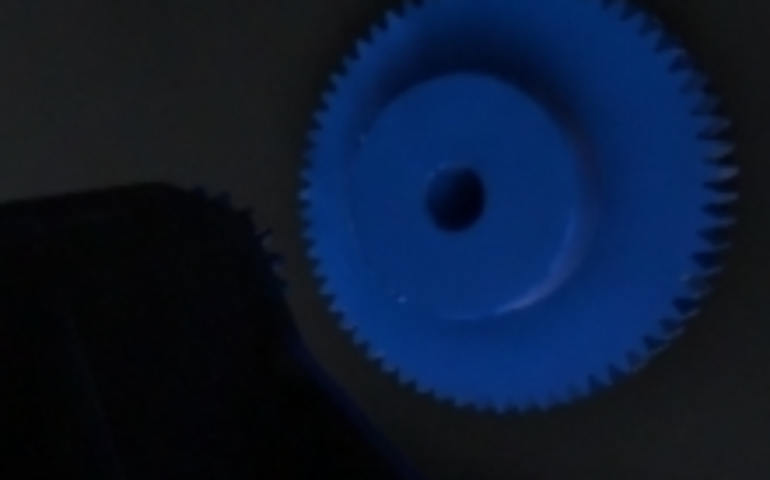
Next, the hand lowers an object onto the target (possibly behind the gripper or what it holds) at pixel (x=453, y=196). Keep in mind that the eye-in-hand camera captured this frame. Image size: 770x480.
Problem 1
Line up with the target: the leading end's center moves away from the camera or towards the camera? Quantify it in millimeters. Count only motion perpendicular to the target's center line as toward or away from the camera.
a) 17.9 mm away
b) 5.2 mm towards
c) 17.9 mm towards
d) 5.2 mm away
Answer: c
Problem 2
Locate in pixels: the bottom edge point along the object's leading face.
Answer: [224, 362]
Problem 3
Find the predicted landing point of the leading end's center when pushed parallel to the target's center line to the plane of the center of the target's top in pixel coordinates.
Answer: [344, 258]
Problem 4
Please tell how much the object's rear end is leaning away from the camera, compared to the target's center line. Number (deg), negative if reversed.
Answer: -7
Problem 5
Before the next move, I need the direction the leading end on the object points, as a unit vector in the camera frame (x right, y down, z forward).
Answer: [0.47, -0.32, 0.82]
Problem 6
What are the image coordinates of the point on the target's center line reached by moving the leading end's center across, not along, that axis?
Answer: [326, 202]
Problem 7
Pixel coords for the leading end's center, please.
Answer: [206, 276]
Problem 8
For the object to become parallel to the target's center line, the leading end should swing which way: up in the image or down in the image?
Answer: down
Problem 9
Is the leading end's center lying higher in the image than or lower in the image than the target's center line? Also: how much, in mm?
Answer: 7.3 mm lower
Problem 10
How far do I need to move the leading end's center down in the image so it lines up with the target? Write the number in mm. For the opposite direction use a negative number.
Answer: -7.3
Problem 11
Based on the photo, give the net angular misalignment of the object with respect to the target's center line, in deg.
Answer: 15
